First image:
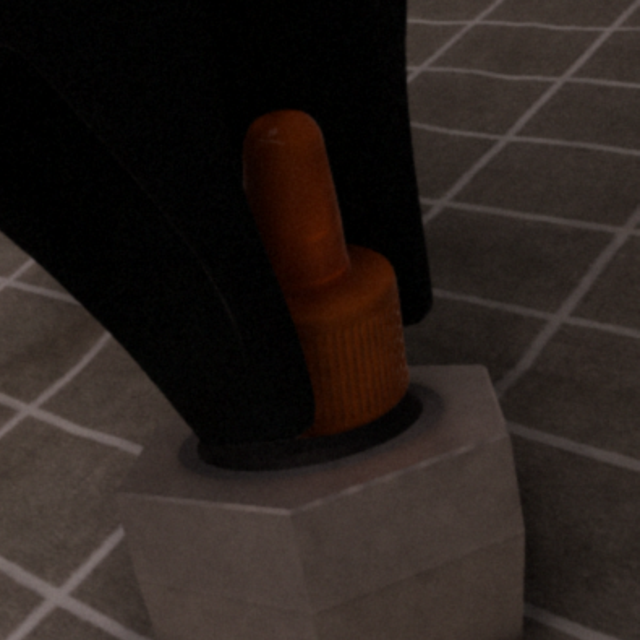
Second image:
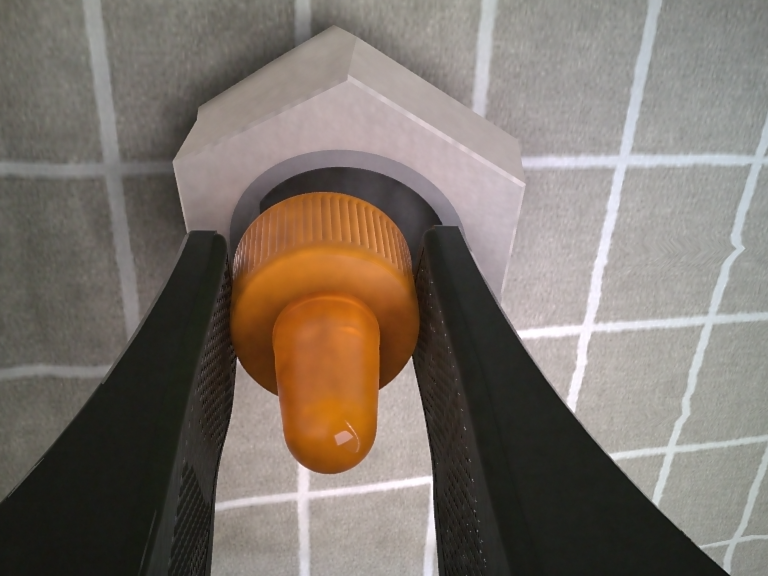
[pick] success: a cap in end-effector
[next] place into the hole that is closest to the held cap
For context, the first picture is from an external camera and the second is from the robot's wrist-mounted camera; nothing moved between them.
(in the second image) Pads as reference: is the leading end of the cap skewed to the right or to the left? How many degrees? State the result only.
1.5° left
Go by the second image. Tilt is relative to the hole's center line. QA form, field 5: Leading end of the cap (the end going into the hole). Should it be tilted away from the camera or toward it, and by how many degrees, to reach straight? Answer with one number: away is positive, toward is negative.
-13.7°
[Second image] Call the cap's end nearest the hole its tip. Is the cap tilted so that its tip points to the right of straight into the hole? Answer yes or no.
no
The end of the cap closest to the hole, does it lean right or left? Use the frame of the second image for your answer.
It leans left.
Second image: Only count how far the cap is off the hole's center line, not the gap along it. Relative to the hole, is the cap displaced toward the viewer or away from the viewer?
Away from the viewer
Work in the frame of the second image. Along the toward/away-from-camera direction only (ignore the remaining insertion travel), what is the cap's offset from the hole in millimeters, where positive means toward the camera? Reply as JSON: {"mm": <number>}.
{"mm": -0.8}
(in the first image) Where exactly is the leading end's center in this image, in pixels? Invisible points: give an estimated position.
[311, 386]
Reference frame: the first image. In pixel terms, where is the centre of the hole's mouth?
[306, 425]
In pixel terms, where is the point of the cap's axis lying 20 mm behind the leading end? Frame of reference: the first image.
[298, 277]
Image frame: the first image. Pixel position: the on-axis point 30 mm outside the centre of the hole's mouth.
[268, 249]
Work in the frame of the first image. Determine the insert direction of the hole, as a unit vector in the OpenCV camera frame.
[0.25, 0.93, 0.27]
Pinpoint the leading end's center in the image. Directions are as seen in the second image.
[323, 273]
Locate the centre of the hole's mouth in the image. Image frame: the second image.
[347, 254]
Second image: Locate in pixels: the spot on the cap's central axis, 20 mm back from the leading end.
[327, 334]
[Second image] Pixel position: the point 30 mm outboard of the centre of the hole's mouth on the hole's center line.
[327, 377]
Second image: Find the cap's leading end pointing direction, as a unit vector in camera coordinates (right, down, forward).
[-0.11, -0.49, 0.87]
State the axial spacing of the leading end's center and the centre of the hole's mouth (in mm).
5.6
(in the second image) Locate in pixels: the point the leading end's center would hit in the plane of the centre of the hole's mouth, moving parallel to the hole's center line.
[327, 254]
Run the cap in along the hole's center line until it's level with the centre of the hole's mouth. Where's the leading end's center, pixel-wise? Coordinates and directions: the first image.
[318, 417]
